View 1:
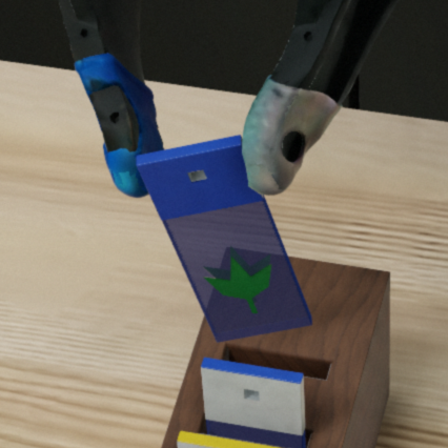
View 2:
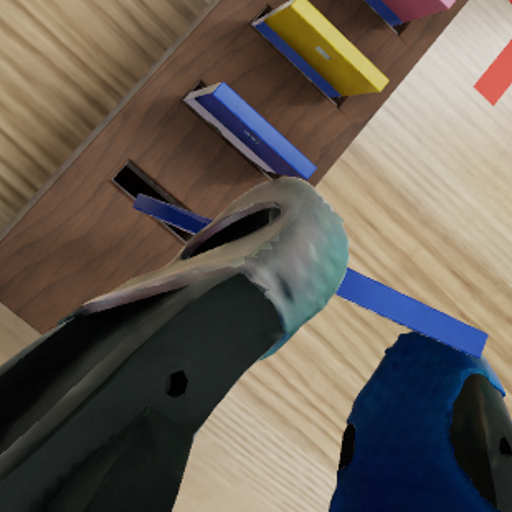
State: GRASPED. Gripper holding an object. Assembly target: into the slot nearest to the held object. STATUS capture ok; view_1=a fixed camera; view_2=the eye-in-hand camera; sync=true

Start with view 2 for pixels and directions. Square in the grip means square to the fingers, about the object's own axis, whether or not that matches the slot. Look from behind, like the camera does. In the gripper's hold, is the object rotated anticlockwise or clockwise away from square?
It's rotated anticlockwise by 14.9 degrees.
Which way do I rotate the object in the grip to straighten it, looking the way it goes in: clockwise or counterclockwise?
clockwise
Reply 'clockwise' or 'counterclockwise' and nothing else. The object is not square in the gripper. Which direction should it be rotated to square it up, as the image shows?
clockwise
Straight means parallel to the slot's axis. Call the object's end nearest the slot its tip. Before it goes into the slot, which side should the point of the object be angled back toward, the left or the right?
It should be angled back toward the right.
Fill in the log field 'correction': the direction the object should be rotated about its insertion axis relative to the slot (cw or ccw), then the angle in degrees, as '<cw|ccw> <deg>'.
cw 15.5
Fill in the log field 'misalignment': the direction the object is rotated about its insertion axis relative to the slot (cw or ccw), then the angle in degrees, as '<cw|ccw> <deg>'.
ccw 15.5
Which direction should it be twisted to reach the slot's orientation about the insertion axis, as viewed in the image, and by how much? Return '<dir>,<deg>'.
clockwise,15.5
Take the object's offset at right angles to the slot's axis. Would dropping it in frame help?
No
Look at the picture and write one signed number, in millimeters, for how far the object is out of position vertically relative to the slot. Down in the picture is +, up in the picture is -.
+1 mm
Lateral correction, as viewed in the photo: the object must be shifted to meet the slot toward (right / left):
Left
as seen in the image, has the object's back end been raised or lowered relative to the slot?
it's been lowered.
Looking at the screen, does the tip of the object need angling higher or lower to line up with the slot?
Lower
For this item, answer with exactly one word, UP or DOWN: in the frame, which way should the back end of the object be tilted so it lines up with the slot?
UP
